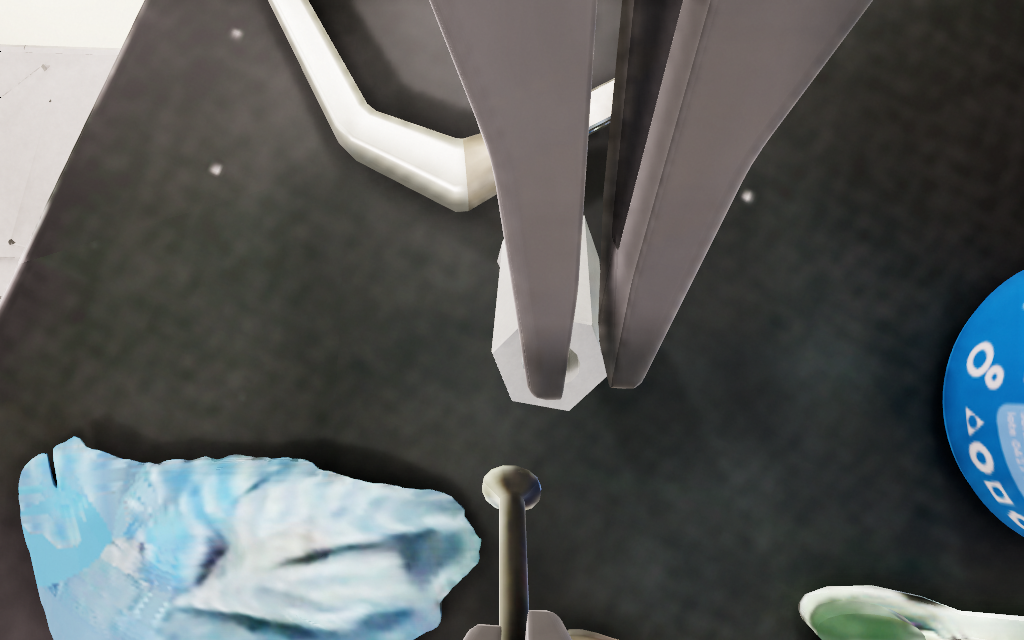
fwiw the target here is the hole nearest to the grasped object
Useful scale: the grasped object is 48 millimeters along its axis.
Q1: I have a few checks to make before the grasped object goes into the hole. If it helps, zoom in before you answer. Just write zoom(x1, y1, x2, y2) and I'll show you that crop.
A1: zoom(290, 250, 680, 640)
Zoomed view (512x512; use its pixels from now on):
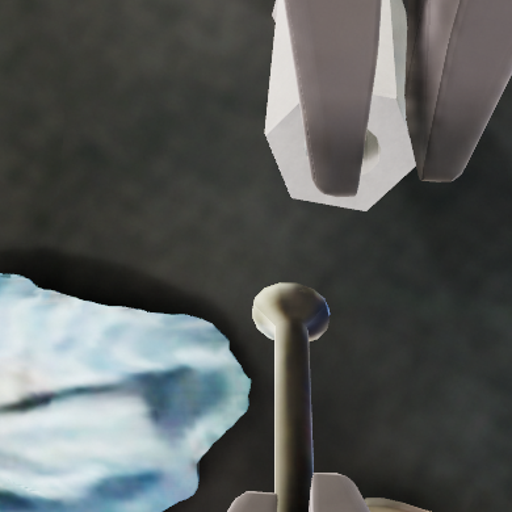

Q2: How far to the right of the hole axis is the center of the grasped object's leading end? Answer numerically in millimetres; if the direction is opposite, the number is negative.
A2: -5.2

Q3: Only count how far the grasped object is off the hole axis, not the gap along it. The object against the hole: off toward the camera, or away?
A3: away

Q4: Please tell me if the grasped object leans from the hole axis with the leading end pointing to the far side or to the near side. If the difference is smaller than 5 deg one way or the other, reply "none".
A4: none
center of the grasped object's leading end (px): [291, 308]
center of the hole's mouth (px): [342, 149]
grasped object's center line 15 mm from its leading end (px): [287, 406]
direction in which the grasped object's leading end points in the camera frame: [0.02, -0.47, 0.88]
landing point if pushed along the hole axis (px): [299, 164]
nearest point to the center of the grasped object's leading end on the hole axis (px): [342, 291]
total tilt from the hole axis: 1 deg
